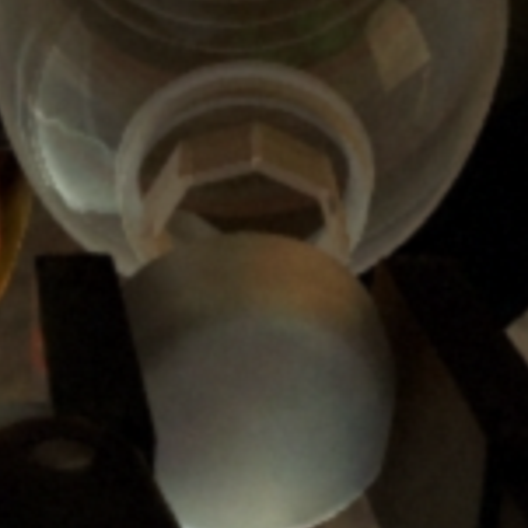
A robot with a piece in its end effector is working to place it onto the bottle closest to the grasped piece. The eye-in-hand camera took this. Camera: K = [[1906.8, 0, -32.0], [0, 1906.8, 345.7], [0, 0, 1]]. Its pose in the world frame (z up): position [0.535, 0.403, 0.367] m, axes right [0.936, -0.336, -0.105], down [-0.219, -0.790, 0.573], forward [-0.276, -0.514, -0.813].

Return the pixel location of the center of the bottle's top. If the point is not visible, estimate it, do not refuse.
(244, 248)

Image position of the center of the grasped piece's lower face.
(234, 362)

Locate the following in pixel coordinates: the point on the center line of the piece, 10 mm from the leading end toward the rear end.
(251, 423)

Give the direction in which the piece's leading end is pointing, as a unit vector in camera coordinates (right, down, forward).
[-0.02, -0.52, 0.85]

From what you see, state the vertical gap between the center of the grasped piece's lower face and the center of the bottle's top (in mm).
27.5

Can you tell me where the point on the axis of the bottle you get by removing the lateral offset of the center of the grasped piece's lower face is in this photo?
(248, 408)

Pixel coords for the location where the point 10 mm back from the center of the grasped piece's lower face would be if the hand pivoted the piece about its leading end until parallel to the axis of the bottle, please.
(235, 429)

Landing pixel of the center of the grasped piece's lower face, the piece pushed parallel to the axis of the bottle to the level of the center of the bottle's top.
(232, 205)

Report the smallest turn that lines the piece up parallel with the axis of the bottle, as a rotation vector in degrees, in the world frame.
[1, -8, 0]

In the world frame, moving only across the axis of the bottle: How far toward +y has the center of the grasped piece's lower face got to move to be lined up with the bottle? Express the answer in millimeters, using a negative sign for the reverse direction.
-5.4

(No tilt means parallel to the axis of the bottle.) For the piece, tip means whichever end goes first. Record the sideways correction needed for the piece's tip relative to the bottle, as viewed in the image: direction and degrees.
Right, 8°

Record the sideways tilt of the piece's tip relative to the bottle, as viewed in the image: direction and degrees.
Left, 8°

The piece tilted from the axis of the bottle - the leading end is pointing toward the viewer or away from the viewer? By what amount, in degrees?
3° away

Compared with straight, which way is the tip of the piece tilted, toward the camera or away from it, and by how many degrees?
Away from the camera, 3°

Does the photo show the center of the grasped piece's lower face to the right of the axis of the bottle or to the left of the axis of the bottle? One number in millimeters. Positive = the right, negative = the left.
-1.2

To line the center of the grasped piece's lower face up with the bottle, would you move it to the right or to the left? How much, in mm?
1.2 mm right

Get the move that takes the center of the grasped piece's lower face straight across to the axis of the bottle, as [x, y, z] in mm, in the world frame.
[-0.1, -5.4, 0.0]

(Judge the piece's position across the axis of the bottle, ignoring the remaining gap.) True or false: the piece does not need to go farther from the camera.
False

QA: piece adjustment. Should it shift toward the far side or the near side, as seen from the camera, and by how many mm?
Far side, 5.2 mm

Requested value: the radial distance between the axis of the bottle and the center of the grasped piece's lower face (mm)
5.4
